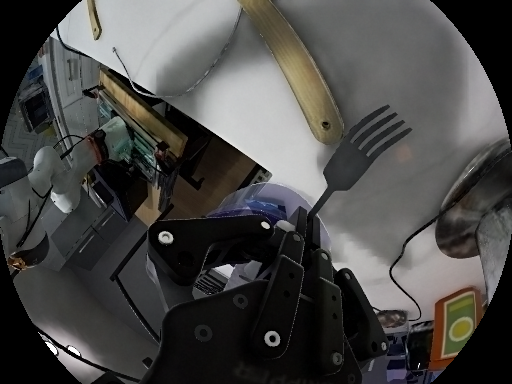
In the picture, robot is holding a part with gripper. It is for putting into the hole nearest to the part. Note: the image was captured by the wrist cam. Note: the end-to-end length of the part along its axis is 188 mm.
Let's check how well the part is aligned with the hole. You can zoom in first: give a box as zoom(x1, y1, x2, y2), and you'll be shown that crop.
zoom(210, 220, 310, 320)
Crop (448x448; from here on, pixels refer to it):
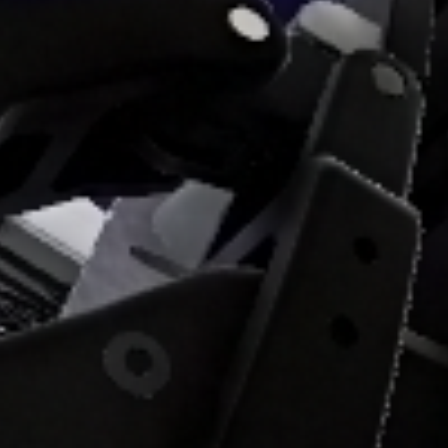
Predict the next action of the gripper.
Tilt the part's rear end 14° left and 13° down in the image, pivoting on its leading end. Shift the part 4.3 mm down in the image. Then guide it straight in.
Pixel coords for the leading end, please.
[178, 250]
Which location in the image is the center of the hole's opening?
[173, 270]
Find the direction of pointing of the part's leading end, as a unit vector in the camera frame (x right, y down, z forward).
[-0.46, 0.73, 0.50]
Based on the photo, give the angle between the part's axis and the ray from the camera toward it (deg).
37°
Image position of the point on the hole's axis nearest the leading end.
[176, 267]
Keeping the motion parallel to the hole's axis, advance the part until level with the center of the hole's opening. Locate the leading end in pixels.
[175, 253]
